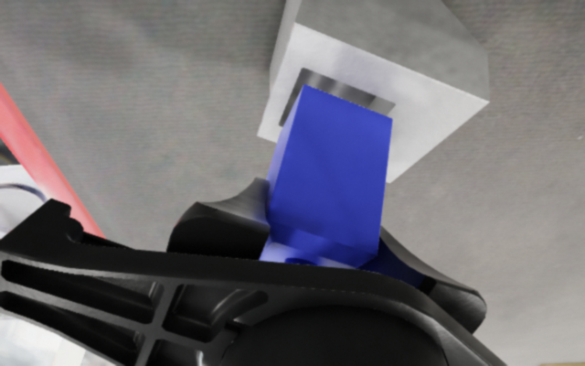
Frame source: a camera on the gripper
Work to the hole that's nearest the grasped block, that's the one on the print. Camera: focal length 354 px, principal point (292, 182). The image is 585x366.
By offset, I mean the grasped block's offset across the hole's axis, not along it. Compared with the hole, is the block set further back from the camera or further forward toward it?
Further back
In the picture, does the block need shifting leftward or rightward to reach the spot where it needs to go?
It needs shifting leftward.
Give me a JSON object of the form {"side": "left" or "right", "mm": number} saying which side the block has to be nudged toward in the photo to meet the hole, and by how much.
{"side": "left", "mm": 1.2}
